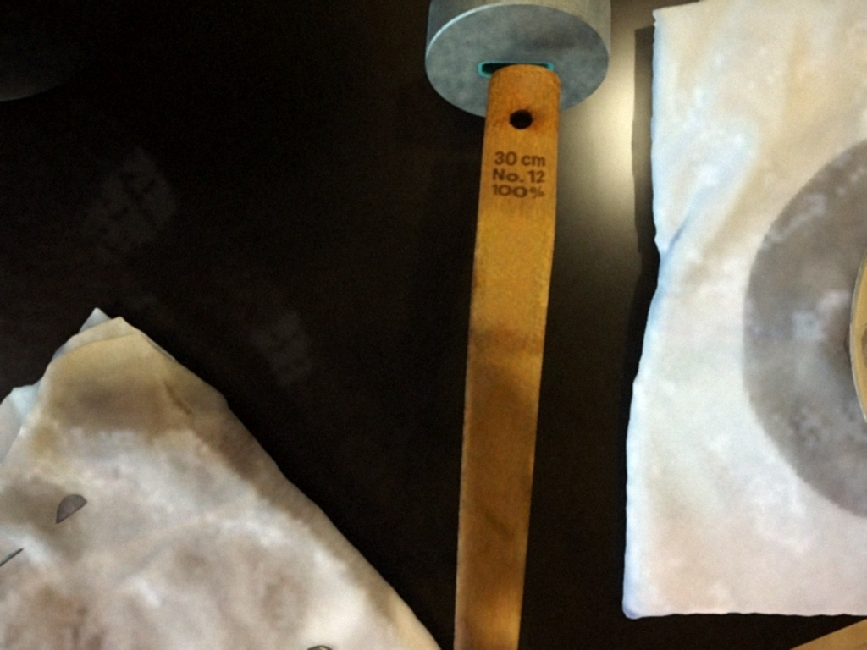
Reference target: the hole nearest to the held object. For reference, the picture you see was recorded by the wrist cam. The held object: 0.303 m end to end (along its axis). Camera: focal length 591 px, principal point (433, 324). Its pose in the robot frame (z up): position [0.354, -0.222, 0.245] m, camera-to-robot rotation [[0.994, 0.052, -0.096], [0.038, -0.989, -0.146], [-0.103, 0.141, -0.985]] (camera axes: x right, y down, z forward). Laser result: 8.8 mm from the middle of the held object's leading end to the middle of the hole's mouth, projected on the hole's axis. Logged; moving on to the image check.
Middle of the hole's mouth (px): (515, 70)
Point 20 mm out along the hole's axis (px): (512, 123)
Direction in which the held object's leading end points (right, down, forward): [0.10, -0.95, 0.30]
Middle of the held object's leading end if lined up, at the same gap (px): (514, 93)
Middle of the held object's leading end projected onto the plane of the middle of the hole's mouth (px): (525, 47)
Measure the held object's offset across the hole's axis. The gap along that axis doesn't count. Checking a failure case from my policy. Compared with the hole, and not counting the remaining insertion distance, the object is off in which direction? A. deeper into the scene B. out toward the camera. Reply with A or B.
B
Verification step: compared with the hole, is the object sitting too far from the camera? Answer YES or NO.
NO
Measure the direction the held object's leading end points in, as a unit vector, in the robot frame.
[0.02, 0.90, -0.44]
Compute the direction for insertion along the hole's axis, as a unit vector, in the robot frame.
[0.00, 0.93, -0.36]
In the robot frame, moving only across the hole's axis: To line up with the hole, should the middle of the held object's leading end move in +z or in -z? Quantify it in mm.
-z, 10.8 mm
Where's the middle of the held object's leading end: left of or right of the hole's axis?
Right
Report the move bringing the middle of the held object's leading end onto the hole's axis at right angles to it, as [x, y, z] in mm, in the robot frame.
[-2.7, -4.1, -10.8]
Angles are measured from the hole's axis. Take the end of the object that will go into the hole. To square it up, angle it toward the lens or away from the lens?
Toward the lens
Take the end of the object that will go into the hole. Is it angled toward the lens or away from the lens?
Away from the lens
